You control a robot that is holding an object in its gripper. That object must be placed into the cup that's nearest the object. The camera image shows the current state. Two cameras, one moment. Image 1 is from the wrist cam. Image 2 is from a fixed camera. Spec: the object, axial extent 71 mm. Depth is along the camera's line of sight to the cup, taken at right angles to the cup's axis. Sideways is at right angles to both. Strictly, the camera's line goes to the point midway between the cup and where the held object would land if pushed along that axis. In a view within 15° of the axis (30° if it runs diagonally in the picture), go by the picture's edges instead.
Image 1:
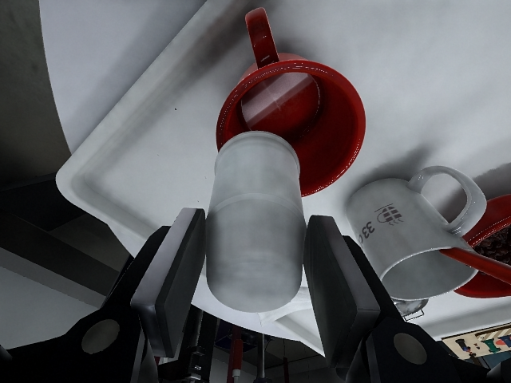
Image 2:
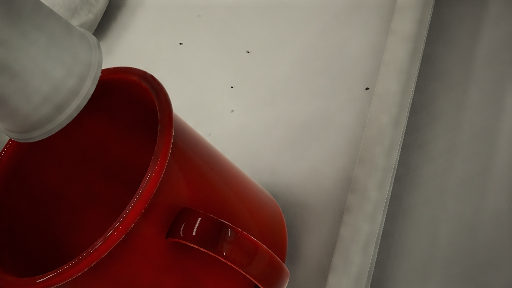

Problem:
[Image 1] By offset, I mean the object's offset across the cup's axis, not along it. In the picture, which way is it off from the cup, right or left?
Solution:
left

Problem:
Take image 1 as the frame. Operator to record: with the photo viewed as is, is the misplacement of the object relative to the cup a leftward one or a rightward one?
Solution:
Leftward

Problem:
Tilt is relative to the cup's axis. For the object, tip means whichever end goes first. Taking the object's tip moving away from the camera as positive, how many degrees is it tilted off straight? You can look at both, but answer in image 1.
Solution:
3°

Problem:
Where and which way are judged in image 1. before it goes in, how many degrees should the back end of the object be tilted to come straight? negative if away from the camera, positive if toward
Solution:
-3°
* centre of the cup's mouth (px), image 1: [289, 144]
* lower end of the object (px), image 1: [257, 171]
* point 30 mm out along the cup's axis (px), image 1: [296, 169]
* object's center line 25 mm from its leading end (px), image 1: [256, 198]
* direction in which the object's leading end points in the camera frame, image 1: [0.02, -0.56, 0.83]
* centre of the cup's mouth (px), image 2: [66, 173]
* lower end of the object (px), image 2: [51, 86]
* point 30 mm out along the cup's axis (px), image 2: [8, 128]
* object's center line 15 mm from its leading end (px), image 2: [23, 62]
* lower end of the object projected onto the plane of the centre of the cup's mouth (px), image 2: [100, 126]
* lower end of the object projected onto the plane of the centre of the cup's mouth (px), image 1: [257, 149]

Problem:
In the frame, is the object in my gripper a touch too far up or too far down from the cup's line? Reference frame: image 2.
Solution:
up
